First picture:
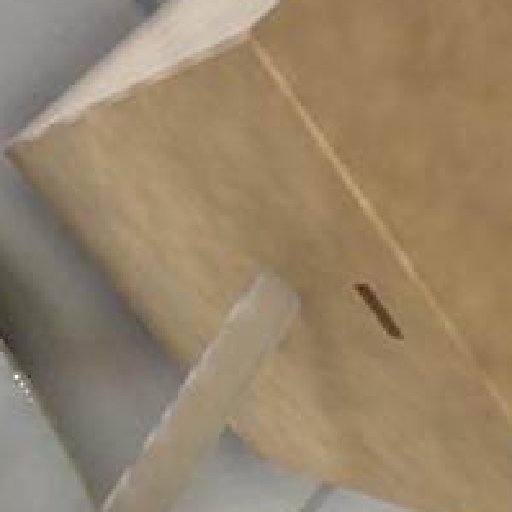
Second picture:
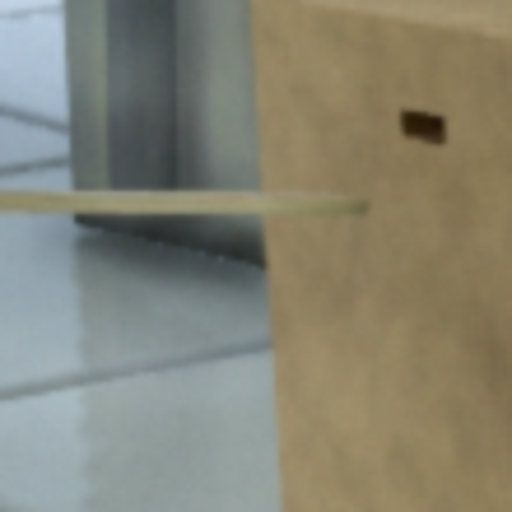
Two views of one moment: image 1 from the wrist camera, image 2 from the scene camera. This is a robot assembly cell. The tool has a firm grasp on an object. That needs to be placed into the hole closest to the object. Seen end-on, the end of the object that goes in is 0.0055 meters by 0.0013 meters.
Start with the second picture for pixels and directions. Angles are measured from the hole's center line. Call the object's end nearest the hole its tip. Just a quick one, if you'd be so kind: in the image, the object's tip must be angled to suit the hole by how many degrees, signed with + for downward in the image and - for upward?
-8°
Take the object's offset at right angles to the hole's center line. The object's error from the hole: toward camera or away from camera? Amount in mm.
Away from camera, 7.1 mm.
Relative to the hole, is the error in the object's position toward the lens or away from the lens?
Away from the lens
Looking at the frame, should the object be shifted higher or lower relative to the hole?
Higher
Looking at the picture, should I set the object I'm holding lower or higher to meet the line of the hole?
higher
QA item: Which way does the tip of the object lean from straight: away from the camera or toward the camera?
The tip leans 9° away from the camera.
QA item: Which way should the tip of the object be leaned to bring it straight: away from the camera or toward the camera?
The tip should be leaned 9° toward the camera.
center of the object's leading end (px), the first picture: x=282, y=284
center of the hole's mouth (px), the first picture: x=379, y=311
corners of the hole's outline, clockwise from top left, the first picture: x=352, y=284, x=366, y=284, x=406, y=339, x=391, y=338
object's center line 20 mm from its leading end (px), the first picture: x=166, y=461
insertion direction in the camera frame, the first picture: [0.69, -0.70, 0.21]
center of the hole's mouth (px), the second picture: x=423, y=127
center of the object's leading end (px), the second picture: x=352, y=204
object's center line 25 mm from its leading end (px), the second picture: x=84, y=201
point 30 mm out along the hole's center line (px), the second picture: x=69, y=180
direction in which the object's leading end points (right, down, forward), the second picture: [0.82, 0.00, 0.57]
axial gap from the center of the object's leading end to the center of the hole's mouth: 3.2 mm
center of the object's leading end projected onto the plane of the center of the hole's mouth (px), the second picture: x=388, y=198
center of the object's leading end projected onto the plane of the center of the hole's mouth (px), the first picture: x=305, y=261
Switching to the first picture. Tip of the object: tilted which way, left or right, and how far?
10° to the left
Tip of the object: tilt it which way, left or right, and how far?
10° to the right
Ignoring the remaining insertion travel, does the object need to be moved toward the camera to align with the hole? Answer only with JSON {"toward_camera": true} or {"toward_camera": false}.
{"toward_camera": true}
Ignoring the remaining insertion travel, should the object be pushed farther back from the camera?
No.
